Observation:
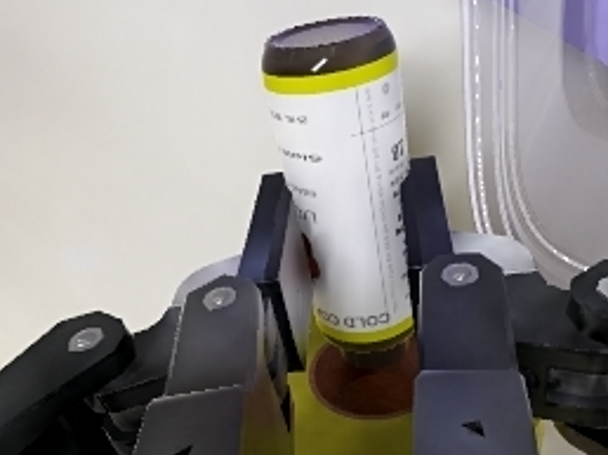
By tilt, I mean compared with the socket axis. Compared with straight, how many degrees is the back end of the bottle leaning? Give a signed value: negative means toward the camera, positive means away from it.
+2°

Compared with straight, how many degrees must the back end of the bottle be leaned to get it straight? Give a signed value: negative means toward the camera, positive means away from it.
-2°

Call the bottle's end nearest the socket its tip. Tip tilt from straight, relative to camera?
2° toward the camera.

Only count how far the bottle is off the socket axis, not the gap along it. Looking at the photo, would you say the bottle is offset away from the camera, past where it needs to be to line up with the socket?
Yes

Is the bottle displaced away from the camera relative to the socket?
Yes
